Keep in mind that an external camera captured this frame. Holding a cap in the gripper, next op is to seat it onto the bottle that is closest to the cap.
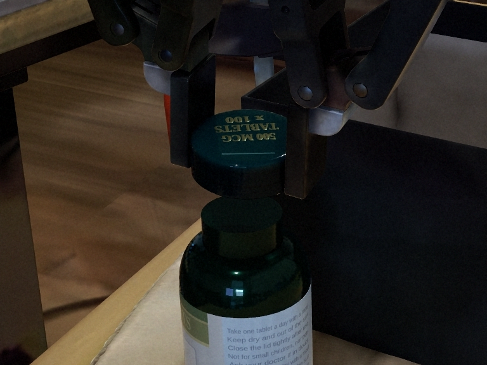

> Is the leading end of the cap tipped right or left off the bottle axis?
left
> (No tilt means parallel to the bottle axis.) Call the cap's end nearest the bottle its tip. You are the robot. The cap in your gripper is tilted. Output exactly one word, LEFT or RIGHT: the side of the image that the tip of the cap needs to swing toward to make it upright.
RIGHT
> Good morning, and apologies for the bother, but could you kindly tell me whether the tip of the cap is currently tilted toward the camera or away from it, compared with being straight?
Away
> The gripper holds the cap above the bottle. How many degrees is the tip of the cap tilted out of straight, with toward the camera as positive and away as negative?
-5°
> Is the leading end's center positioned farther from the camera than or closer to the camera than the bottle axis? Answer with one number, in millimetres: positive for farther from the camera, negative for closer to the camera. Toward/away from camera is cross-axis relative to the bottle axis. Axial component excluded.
-12.2
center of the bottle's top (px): (241, 212)
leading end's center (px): (247, 169)
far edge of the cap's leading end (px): (245, 140)
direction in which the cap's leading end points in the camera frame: [0.01, 0.84, 0.54]
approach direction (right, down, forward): [0.04, 0.88, 0.47]
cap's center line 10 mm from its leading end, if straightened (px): (246, 144)
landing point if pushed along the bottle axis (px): (249, 228)
